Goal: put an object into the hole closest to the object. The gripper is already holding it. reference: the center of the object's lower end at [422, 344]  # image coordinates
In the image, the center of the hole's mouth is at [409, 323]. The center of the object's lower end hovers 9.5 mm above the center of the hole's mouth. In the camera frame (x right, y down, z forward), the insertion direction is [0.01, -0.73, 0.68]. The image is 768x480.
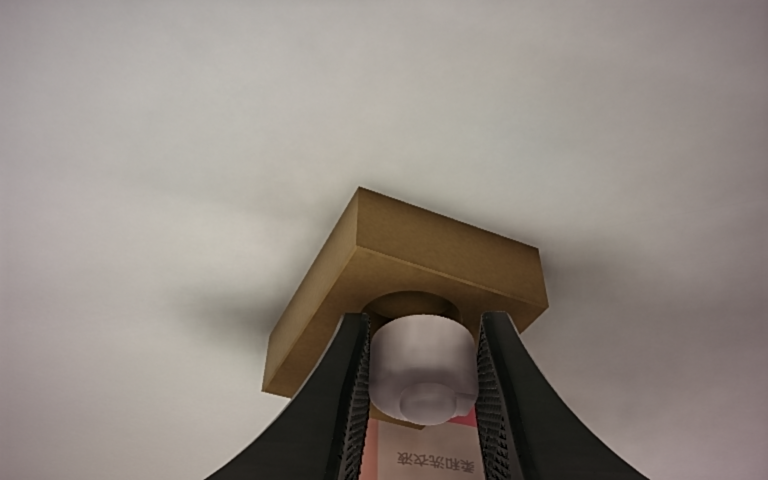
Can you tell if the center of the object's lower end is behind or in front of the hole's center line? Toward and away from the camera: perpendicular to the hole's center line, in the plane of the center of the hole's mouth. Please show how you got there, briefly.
Leading end at [422, 344], hole at [409, 323]
Gap along the axis ≈ 9.5 mm
Pushed straight in, it lands at [421, 312]
Its miss has a component of 10.7 px toward the viewer
Scale that way ≈ 2.38 px/mm
Offset = 10.7 / 2.38 = 4.5 mm
Answer: In front

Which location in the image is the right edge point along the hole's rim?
[462, 322]

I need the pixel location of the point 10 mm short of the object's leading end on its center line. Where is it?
[423, 379]

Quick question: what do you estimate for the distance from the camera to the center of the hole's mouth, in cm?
18.5 cm

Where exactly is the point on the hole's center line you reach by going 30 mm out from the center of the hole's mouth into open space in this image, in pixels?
[411, 430]
